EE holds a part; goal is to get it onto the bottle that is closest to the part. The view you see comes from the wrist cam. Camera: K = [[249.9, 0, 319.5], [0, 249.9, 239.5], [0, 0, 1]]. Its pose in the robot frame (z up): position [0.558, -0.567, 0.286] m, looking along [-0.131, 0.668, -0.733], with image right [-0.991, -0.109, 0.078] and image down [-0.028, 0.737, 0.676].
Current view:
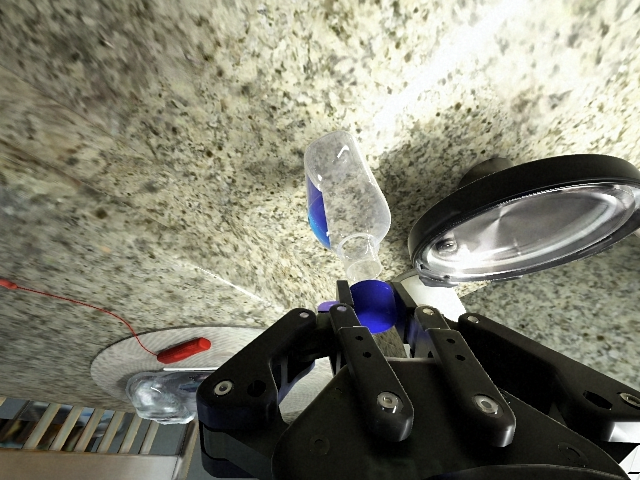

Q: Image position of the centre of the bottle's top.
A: (363, 271)

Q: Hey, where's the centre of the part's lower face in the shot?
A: (369, 294)

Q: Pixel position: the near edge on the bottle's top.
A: (360, 259)

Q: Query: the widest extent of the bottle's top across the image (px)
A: 37

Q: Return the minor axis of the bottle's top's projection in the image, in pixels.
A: 23

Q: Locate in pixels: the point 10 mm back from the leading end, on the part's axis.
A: (371, 308)

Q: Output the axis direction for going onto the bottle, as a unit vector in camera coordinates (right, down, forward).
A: [-0.08, -0.68, 0.73]

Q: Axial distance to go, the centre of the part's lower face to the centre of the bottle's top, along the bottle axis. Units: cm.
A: 1.80 cm

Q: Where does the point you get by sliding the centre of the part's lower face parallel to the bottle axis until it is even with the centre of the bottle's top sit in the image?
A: (363, 273)

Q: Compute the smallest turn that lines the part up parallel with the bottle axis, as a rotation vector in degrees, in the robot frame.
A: [-2, -6, 0]

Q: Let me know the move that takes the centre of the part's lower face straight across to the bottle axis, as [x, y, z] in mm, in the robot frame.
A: [0.2, -2.2, 0.0]

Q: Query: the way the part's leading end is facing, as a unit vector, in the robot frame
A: [-0.11, 0.03, -0.99]

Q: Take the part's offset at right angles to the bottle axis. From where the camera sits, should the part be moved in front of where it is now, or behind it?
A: in front

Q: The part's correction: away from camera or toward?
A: Toward the camera.

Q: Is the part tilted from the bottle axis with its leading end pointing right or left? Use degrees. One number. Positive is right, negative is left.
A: 5.1

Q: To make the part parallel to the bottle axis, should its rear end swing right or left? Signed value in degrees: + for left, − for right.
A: -5.1

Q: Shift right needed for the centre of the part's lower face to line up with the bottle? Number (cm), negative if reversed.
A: 0.06
